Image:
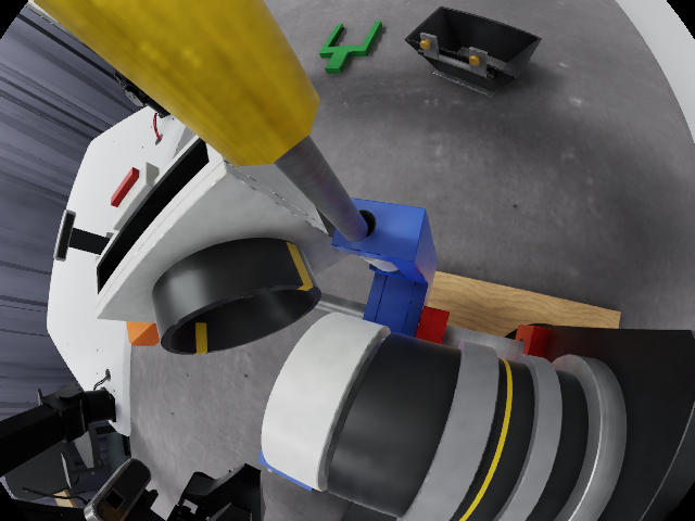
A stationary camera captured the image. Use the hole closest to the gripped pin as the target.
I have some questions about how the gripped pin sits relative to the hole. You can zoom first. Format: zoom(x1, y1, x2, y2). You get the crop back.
zoom(280, 170, 390, 280)
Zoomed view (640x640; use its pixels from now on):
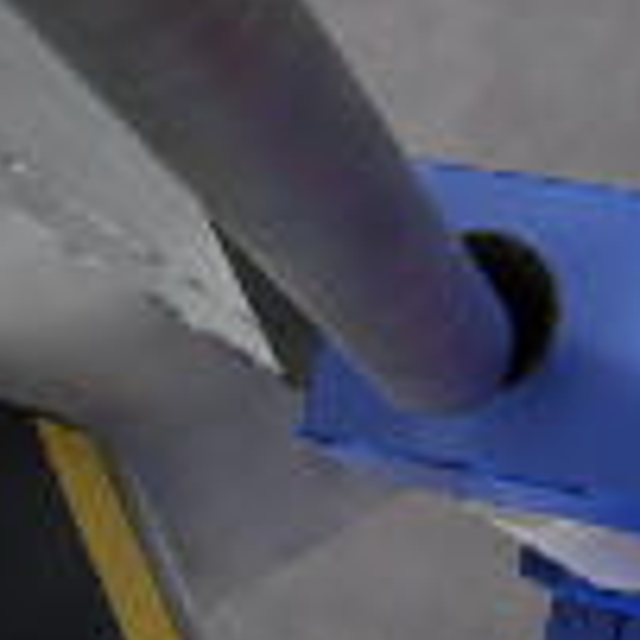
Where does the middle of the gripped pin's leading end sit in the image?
(464, 378)
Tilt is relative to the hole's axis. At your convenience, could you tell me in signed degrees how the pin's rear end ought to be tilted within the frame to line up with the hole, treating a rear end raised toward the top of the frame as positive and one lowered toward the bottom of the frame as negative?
-2°
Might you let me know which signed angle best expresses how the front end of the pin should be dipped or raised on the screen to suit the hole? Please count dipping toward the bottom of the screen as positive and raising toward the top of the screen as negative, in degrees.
-2°
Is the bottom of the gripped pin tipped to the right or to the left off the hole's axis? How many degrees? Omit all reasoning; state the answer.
left, 4°
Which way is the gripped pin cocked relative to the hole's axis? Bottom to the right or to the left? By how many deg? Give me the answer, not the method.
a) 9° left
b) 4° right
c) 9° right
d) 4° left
d
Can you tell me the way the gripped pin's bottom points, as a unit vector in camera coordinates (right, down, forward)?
[0.28, 0.22, 0.94]
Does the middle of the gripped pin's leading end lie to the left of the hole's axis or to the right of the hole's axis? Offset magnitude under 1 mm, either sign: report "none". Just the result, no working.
none
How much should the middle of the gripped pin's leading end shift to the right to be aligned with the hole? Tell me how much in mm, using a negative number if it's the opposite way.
0.1
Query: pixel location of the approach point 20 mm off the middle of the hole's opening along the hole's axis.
(326, 163)
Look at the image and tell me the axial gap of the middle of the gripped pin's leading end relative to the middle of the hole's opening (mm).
1.2 mm
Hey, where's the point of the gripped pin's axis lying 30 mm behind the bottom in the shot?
(251, 107)
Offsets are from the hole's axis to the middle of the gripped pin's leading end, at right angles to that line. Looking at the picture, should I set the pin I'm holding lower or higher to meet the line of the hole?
higher
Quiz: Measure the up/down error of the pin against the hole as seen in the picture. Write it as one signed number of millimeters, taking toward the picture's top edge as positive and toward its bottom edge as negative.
-3.7 mm
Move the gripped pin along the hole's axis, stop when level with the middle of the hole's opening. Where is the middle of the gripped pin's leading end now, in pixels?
(471, 384)
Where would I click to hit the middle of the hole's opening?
(472, 314)
